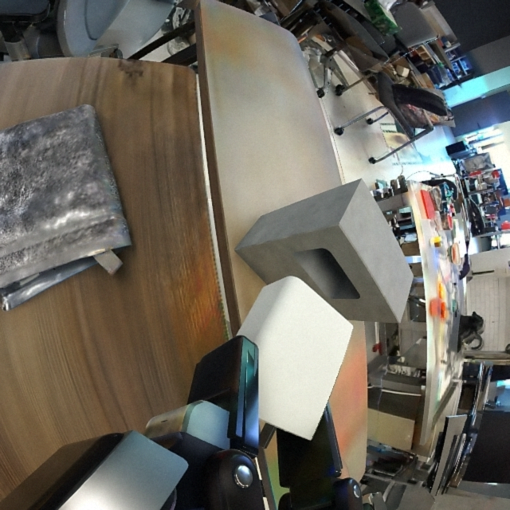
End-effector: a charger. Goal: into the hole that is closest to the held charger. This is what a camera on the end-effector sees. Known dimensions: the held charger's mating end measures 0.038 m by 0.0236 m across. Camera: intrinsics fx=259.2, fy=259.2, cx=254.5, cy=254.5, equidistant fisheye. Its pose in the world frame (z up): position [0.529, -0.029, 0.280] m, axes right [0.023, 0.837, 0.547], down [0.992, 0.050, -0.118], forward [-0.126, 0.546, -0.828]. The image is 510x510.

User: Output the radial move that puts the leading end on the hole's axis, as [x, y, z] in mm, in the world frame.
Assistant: [9.2, 10.6, -15.8]
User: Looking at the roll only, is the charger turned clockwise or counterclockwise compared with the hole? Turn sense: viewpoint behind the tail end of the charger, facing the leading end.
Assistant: counterclockwise
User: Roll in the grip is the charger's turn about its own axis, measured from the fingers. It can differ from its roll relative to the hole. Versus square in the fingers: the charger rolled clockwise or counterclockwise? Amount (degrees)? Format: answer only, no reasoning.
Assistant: counterclockwise, 10°
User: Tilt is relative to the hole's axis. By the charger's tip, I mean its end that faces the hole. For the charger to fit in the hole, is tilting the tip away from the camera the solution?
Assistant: No
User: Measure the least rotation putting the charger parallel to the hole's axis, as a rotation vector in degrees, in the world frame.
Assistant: [4, 5, -2]
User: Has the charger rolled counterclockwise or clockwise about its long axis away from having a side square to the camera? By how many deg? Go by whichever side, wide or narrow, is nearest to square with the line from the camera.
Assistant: clockwise, 32°
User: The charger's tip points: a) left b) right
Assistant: a
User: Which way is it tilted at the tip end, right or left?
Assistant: left
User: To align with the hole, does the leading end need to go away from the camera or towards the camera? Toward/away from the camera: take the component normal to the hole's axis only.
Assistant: away
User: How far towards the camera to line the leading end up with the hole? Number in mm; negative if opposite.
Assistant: -21.1
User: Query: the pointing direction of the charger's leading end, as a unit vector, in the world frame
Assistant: [-0.77, 0.63, -0.12]
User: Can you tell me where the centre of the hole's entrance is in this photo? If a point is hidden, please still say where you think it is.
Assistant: (327, 276)
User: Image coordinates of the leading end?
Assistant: (309, 307)
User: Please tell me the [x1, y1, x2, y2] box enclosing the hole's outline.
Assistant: [290, 246, 363, 298]
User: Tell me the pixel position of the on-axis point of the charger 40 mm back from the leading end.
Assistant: (267, 398)
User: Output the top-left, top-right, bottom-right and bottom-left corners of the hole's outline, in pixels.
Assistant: (290, 253), (326, 246), (363, 298), (328, 298)
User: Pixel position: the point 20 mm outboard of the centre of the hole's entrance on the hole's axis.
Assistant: (311, 306)
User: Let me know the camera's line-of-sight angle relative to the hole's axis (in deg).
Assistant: 58°
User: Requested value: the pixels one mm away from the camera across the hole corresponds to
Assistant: 1.0
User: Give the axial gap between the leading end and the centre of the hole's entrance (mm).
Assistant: 30.3 mm
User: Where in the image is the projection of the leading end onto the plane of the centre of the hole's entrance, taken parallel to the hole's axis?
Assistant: (337, 254)
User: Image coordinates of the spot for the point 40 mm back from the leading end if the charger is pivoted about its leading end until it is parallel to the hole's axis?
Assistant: (257, 394)
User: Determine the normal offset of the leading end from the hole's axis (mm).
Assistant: 21.1 mm
